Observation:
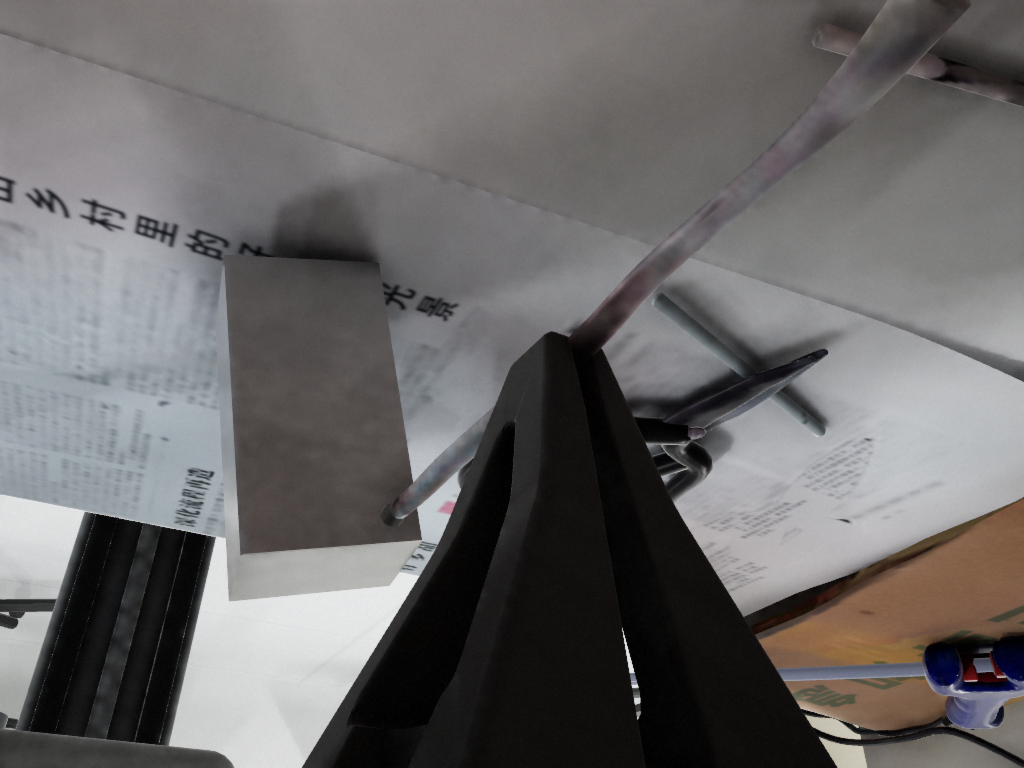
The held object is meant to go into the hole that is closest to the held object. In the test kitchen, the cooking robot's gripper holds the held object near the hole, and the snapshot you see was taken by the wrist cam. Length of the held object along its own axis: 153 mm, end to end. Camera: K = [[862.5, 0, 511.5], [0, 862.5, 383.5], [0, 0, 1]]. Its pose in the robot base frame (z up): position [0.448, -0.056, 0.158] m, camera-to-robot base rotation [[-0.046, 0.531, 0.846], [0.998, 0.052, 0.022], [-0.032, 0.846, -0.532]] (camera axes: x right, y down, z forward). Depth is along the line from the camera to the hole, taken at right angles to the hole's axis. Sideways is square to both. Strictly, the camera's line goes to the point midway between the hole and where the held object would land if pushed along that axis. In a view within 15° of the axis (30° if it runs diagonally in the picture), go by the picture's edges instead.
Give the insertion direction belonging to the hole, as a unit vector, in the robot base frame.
[0.96, -0.29, 0.00]

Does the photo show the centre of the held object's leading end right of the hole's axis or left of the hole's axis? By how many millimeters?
1 mm right

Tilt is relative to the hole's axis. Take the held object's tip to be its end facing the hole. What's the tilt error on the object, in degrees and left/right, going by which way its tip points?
7° left

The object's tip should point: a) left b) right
b

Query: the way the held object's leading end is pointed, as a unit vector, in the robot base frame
[0.92, -0.40, -0.04]

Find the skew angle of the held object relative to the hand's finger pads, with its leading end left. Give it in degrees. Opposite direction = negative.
-1

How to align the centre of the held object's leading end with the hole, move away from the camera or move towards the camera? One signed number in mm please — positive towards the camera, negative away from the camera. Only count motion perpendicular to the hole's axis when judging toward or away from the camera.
-1

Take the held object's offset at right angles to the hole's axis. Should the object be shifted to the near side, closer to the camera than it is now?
No
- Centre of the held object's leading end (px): (399, 509)
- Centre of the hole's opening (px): (392, 515)
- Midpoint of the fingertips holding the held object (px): (556, 352)
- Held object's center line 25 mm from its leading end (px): (439, 471)
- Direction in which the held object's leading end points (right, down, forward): [-0.44, 0.43, 0.79]
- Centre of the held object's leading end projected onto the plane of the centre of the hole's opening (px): (393, 518)
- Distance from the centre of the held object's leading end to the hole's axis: 1 mm
